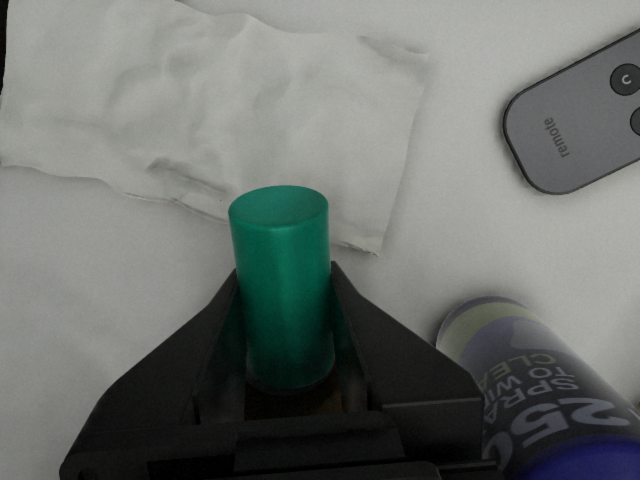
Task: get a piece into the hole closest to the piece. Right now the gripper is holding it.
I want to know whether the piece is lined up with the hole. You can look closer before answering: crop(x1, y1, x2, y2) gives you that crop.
crop(160, 110, 530, 480)
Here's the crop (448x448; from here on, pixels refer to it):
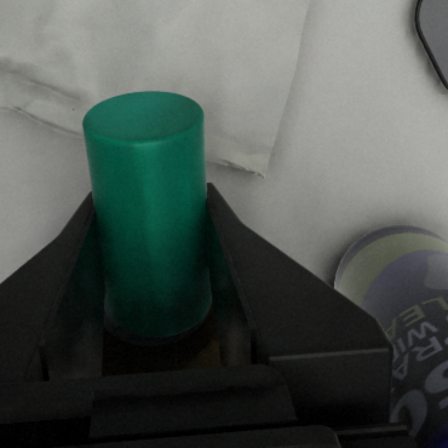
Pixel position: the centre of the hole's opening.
(153, 298)
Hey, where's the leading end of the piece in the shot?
(160, 300)
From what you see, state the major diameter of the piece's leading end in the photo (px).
103
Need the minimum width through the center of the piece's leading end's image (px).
70
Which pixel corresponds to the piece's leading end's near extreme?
(163, 338)
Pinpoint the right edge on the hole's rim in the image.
(203, 293)
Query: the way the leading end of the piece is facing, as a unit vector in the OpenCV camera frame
[0.05, 0.87, 0.49]
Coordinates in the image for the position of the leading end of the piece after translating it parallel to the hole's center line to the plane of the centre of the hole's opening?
(161, 317)
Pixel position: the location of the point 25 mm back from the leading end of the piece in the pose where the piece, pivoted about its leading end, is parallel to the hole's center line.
(155, 237)
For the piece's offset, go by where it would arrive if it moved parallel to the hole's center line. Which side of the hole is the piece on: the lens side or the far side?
the lens side
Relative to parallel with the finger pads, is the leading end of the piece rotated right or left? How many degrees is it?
0°
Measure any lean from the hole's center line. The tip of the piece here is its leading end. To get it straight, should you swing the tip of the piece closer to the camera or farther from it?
farther
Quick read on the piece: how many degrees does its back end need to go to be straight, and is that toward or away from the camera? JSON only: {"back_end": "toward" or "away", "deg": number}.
{"back_end": "toward", "deg": 7}
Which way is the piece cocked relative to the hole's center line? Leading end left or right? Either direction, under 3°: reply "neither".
neither
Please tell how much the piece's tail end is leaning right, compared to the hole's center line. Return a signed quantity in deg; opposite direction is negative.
-1
